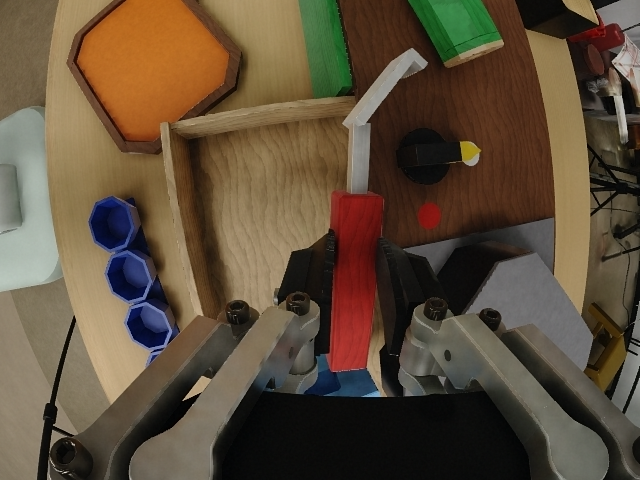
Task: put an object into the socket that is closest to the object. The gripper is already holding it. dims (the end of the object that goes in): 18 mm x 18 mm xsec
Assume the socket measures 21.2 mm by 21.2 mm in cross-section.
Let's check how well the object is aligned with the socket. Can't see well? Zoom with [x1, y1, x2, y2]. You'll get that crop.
[220, 240, 420, 440]
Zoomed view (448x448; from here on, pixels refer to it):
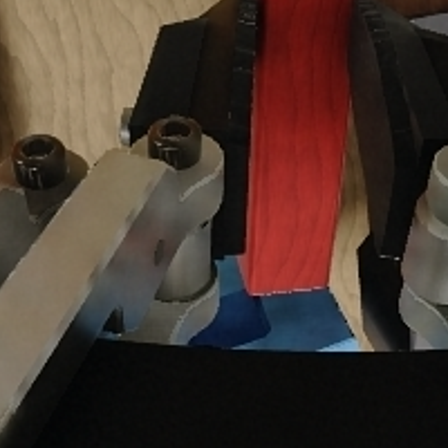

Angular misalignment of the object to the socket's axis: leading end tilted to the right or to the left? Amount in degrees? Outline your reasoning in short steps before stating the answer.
Leading end at (280, 270)
50 mm back along its center line: (296, 62)
If it were straight, that would be at (210, 67)
The difference has a component of 79.4 px to the right
At about 5.14 px/mm, that's 79.4 / 5.14 = 15.4 mm
Its rear end leans asin(15.4 / 50) = 18° that way, so its leading end points to the left
Final answer: 18 degrees left

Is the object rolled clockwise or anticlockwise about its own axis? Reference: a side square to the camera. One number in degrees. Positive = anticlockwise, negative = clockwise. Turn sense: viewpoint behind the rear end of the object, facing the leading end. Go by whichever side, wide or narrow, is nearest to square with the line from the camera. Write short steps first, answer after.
Across its leading end, its midline runs from (240, 274) to (319, 266)
Square to the camera, that would run from (239, 267) to (320, 273)
So it's rolled about 16° anticlockwise
Final answer: 16

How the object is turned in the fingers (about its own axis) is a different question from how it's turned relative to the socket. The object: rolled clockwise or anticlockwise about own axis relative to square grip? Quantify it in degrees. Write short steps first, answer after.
Across its leading end, its midline runs from (240, 274) to (319, 266)
Square in the fingers, that would run from (239, 269) to (320, 272)
So it's rolled about 12° anticlockwise
Final answer: 12 degrees anticlockwise

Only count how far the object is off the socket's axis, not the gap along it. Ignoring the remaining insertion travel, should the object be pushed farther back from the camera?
Yes.

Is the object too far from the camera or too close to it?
Too close to the camera, by 4.6 mm.

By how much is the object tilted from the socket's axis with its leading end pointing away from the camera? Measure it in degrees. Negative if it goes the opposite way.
8

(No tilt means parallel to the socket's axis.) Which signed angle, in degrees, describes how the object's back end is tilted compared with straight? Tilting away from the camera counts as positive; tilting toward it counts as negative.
-8°

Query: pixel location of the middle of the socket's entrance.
(221, 322)

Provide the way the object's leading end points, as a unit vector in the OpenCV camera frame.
[-0.03, 0.96, 0.27]

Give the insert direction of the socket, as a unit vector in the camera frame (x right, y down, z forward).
[0.30, 0.93, 0.19]

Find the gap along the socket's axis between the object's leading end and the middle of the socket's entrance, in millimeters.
11.4

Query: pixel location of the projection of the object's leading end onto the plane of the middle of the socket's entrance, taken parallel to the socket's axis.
(293, 308)

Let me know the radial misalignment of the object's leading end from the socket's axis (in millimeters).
17.4
